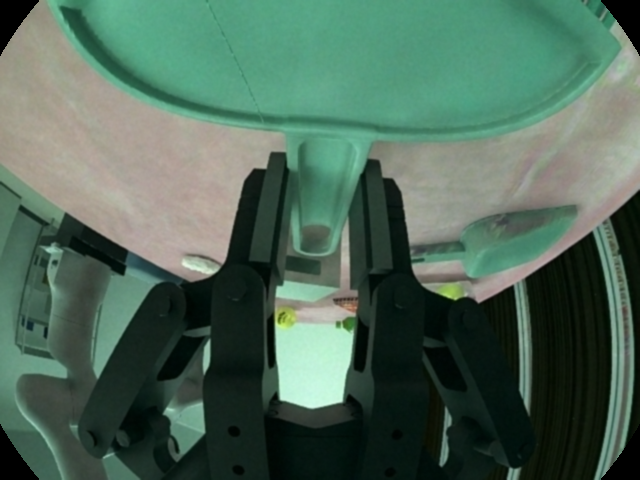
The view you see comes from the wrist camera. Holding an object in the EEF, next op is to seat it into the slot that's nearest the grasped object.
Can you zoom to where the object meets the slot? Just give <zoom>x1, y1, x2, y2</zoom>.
<zoom>240, 130, 450, 340</zoom>
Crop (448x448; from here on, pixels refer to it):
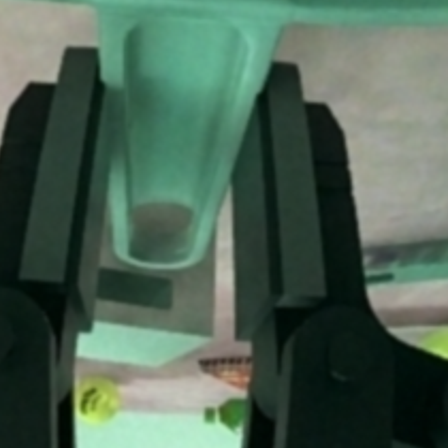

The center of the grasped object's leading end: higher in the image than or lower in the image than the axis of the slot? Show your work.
Leading end at (158, 253), slot at (135, 288)
Gap along the axis ≈ 20.3 mm
Pushed straight in, it lands at (136, 278)
Its miss has a component of 10.6 px up in the image
Scale that way ≈ 3.42 px/mm
Offset = 10.6 / 3.42 = 3.1 mm
Answer: Higher

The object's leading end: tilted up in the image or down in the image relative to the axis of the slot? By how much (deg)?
2° down

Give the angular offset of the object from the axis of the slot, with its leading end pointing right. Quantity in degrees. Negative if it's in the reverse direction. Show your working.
Leading end at (158, 253)
50 mm back along its center line: (173, 136)
If it were straight, that would be at (250, 152)
The difference has a component of 74.0 px left
At about 5.65 px/mm, that's 74.0 / 5.65 = 13.1 mm
Its tail end leans asin(13.1 / 50) = 15° that way, so its leading end points right
Answer: 15
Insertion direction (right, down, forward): [-0.33, 0.37, 0.87]
